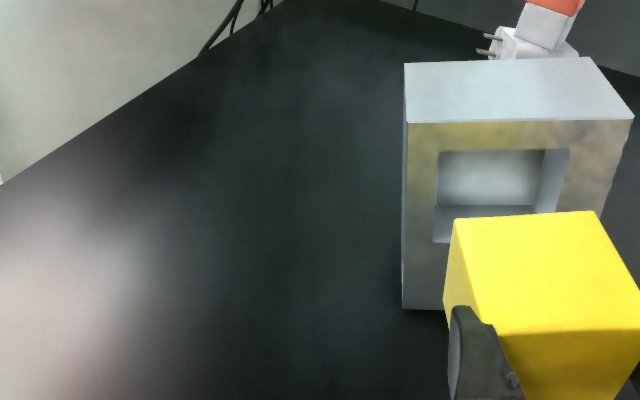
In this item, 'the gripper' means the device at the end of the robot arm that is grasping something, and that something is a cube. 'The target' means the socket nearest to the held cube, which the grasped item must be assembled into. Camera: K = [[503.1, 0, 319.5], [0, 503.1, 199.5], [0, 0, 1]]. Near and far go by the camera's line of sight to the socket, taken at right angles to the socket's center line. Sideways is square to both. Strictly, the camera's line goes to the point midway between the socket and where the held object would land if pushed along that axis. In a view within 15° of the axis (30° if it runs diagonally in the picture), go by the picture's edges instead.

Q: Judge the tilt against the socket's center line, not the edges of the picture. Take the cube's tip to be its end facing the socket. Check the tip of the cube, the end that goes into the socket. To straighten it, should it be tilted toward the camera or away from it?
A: Away from it

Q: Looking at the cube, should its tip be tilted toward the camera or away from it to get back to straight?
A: away

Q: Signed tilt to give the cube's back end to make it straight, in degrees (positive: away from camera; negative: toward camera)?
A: -7°

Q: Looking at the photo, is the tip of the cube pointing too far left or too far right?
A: It's pointing too far left.
